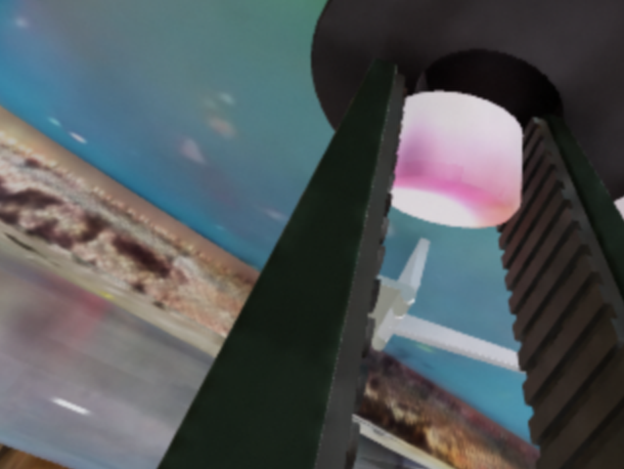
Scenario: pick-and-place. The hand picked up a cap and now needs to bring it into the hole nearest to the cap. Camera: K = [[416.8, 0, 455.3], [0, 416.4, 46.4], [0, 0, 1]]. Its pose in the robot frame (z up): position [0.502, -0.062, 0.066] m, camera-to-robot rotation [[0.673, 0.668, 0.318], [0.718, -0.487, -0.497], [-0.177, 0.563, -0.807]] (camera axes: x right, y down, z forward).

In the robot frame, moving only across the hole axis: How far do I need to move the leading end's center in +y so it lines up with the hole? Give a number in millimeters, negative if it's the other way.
4

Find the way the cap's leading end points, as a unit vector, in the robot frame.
[-0.21, 0.15, -0.97]

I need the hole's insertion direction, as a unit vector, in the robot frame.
[0.00, 0.00, -1.00]

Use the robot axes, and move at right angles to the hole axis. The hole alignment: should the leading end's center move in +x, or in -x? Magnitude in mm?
4 mm +x

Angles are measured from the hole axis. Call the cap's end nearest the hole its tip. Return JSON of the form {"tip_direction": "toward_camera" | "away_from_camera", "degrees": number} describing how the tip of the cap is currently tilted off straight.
{"tip_direction": "toward_camera", "degrees": 14.6}

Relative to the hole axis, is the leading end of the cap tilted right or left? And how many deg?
3.6° left

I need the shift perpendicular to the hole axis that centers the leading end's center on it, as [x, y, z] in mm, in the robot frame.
[3.9, 4.1, 0.0]
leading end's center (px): [457, 128]
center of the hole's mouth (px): [487, 110]
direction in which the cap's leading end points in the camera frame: [0.14, -0.76, 0.64]
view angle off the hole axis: 43.6°
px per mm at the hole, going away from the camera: 3.3
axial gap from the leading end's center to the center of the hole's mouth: 6 mm
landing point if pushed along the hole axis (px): [462, 107]
